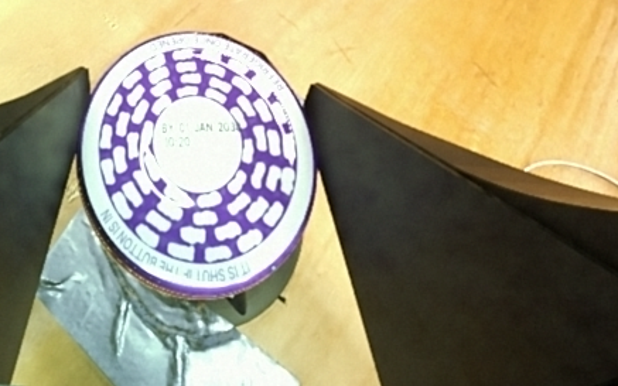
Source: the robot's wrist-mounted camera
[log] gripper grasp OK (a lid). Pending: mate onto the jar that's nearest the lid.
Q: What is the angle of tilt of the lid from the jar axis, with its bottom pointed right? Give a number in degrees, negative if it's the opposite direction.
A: -6
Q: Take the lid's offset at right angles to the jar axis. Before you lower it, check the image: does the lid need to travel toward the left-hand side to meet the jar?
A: No
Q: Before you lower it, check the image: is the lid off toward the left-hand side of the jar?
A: Yes
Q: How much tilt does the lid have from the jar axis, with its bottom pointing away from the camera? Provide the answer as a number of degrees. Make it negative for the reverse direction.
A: 1
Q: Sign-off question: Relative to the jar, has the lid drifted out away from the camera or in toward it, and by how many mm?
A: In toward the camera, 11 mm
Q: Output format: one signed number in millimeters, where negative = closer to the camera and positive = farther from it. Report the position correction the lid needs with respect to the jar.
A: 11
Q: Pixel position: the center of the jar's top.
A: (204, 117)
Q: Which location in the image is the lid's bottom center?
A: (194, 147)
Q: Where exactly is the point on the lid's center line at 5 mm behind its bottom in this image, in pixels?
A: (196, 143)
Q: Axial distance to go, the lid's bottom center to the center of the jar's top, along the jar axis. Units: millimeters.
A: 7 mm
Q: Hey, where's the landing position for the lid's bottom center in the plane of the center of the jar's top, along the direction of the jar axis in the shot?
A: (194, 154)
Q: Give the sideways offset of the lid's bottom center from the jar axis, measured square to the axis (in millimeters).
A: 11 mm
